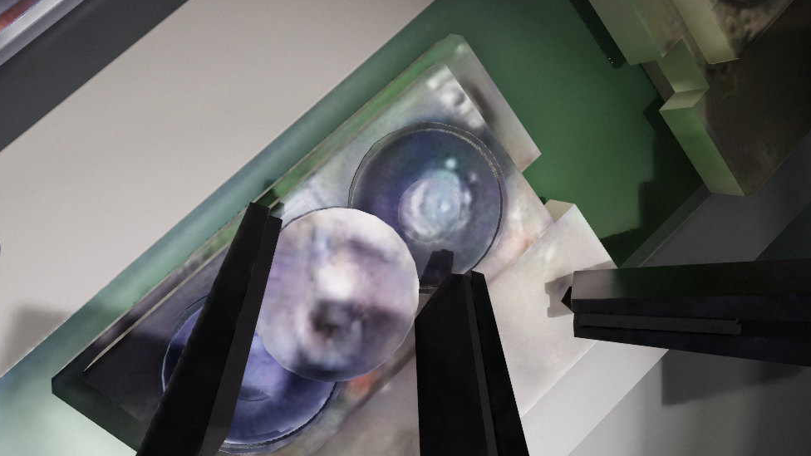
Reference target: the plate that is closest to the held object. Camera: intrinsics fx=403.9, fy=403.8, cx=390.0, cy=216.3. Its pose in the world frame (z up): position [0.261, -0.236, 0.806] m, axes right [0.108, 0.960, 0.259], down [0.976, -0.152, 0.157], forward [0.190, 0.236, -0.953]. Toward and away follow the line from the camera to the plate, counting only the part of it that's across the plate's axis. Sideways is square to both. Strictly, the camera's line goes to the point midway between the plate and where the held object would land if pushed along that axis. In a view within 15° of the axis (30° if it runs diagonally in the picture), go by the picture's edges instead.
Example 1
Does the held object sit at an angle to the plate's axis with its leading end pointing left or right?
Left

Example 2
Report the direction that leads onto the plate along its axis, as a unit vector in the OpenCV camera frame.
[-0.26, -0.16, 0.95]

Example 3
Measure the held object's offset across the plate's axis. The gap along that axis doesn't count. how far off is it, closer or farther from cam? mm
closer, 3.2 mm

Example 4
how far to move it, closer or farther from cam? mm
farther, 3.2 mm

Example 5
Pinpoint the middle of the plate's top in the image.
(348,290)

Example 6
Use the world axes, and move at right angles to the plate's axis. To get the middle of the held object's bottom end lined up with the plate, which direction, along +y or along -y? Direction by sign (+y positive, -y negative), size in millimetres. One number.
2.7

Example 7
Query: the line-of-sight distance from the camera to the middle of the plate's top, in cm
11.7 cm

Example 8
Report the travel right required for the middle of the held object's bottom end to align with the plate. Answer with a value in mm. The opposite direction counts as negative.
1.9

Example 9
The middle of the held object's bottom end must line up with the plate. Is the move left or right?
Right

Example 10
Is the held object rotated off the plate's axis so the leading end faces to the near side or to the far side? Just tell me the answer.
Far side

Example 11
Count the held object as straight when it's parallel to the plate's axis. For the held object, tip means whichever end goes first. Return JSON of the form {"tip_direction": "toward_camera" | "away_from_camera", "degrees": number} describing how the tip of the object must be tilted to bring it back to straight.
{"tip_direction": "toward_camera", "degrees": 9}

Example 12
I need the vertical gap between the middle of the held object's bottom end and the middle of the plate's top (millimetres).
7.7

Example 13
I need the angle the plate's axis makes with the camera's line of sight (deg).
21

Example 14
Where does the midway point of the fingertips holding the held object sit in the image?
(358,272)

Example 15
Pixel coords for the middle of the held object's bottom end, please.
(341,293)

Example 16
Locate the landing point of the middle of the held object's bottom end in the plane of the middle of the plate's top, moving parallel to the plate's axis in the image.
(337,283)

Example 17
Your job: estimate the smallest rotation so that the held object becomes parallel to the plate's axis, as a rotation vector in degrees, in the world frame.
[8, 12, 0]

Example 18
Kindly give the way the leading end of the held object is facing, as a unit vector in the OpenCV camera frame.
[-0.37, 0.07, 0.93]

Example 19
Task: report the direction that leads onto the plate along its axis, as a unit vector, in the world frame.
[0.00, 0.00, -1.00]

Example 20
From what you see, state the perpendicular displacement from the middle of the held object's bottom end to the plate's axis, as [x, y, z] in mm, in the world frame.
[2.6, 2.7, 0.0]
